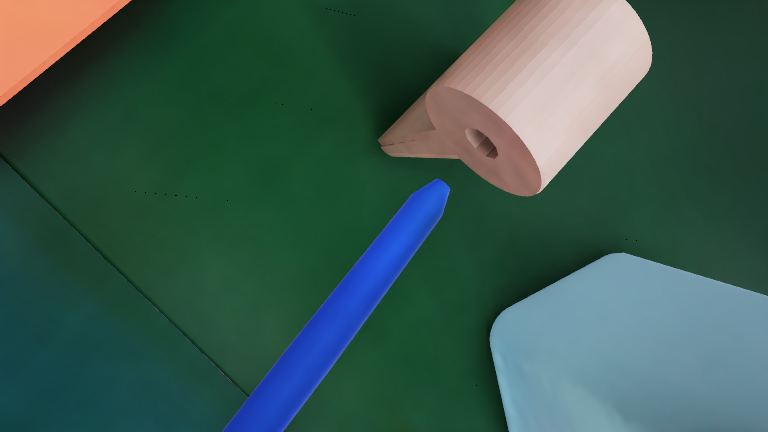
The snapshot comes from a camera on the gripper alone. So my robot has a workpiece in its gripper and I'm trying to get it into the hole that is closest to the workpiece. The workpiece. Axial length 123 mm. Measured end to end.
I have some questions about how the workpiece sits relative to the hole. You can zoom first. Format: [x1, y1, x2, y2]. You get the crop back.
[290, 90, 550, 350]
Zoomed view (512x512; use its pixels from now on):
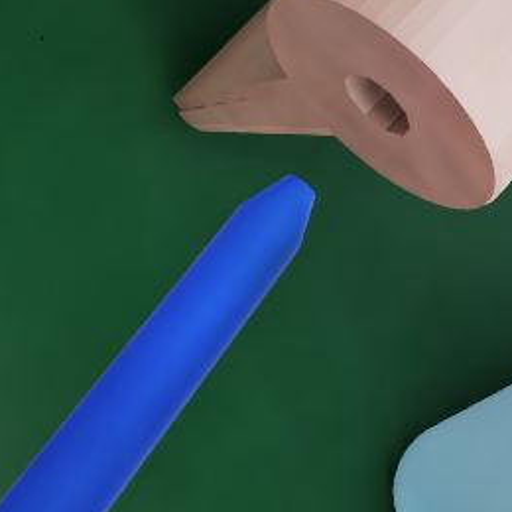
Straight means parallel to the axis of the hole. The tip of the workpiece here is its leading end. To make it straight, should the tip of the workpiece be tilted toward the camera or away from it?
The tip should be tilted 2° toward the camera.
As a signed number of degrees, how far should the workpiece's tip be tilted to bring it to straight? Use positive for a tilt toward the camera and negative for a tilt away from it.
+2°
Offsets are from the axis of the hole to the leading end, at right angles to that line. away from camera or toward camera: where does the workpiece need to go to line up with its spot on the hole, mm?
toward camera, 1.7 mm
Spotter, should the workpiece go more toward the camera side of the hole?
Yes
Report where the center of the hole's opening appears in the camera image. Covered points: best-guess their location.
x=377, y=104
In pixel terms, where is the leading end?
x=300, y=186
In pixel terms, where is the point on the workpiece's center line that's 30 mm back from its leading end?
x=95, y=452
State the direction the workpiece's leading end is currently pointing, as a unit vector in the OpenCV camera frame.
[0.60, -0.76, 0.26]
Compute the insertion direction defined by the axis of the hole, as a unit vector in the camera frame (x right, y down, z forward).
[0.67, -0.70, 0.23]
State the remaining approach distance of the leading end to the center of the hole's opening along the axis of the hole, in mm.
10.0 mm
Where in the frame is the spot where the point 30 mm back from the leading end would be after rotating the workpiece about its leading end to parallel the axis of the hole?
x=69, y=431
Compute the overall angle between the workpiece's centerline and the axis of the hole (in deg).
6°
